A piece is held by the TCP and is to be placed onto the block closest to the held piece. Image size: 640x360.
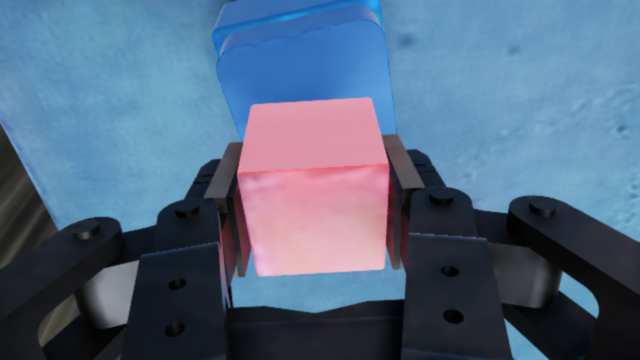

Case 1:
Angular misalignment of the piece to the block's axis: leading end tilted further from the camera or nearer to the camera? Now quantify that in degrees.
further, 0.4°

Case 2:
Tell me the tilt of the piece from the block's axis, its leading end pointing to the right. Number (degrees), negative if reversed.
1.5

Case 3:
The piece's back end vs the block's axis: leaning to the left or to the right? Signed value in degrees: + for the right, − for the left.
-1.5

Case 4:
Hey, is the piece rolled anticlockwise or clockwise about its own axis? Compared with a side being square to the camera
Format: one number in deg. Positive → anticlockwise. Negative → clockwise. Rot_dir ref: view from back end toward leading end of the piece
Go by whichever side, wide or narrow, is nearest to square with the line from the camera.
1.9

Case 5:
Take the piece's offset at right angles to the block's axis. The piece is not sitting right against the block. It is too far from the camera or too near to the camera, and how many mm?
Too near to the camera, by 3.4 mm.

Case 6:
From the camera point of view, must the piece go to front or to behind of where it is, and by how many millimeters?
To behind, 3.4 mm

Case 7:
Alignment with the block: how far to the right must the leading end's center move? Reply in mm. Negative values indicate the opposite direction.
0.7

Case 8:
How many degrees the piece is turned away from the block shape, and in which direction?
8.5° clockwise

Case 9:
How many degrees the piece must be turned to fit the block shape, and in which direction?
8.5° counterclockwise
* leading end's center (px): (314, 150)
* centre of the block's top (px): (313, 111)
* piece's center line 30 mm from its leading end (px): (316, 212)
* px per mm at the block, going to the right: 2.7
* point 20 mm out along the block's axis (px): (315, 139)
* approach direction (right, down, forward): [-0.05, -0.59, 0.80]
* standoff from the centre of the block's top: 32.2 mm
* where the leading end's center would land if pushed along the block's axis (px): (310, 103)
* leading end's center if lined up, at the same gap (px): (317, 159)
